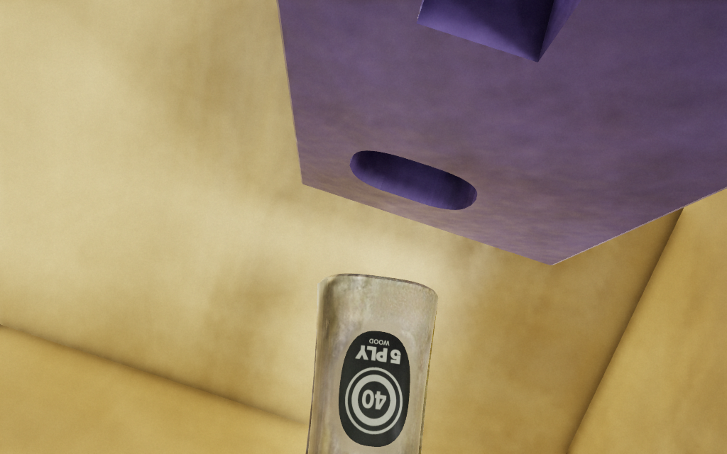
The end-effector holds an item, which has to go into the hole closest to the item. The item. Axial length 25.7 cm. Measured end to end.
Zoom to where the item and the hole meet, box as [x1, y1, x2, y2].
[230, 20, 620, 410]
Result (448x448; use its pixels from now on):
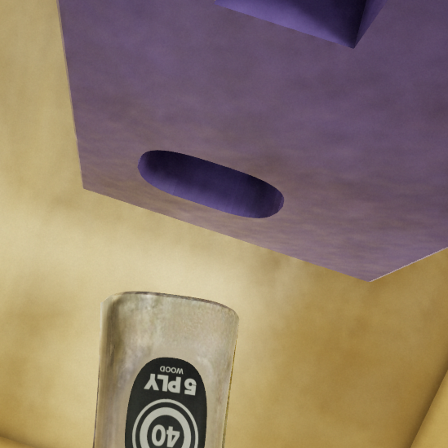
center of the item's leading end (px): [169, 311]
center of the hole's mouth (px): [209, 186]
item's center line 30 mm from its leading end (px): [154, 438]
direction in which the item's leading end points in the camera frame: [0.12, -0.85, 0.50]
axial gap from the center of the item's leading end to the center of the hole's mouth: 32.3 mm
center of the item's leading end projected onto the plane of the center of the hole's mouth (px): [207, 193]
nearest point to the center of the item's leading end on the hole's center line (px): [170, 308]

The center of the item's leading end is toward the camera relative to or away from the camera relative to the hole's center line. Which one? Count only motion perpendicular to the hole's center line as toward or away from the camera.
away

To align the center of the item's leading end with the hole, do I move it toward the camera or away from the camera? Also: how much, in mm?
toward, 4.8 mm

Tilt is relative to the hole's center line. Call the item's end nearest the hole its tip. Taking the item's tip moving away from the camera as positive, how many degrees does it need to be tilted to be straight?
-14.7°

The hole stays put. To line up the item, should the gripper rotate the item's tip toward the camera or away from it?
Rotate the tip 14.7° toward the camera.

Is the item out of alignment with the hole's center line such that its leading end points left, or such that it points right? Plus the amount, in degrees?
left, 9.9°

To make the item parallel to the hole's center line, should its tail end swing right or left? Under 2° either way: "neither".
left
